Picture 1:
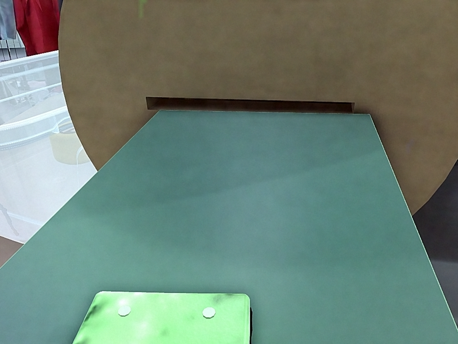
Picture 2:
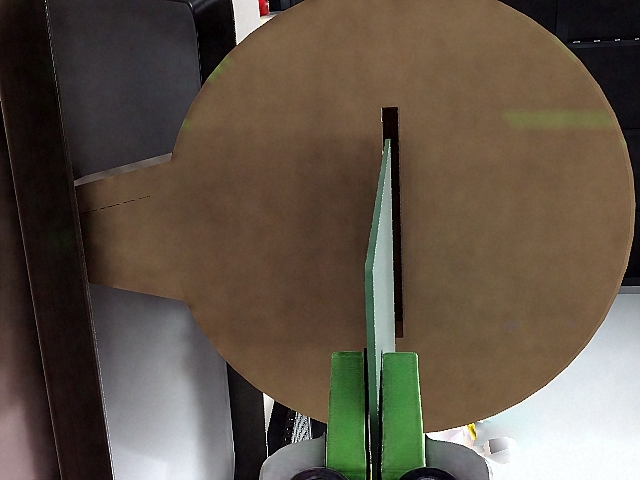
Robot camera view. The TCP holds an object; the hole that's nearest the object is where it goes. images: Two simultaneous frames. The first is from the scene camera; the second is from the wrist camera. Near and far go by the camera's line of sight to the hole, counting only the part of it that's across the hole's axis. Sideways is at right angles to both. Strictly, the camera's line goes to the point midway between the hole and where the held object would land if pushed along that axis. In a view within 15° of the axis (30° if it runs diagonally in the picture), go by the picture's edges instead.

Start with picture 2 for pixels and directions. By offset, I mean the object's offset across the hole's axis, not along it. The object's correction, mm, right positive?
0.7 mm
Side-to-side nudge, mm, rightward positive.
0.7 mm
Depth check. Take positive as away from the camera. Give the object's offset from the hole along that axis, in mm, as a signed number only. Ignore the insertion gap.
+7.5
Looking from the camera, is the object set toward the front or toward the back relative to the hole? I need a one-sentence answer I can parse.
It is set toward the back.
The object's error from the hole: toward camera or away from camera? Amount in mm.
Away from camera, 7.5 mm.
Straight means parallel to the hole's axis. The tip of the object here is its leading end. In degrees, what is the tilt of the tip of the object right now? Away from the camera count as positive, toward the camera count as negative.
-3.5°
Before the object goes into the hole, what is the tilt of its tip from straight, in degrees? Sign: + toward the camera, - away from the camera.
+3.5°
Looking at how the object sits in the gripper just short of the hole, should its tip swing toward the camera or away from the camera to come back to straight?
Its tip should swing 3.5° away from the camera.
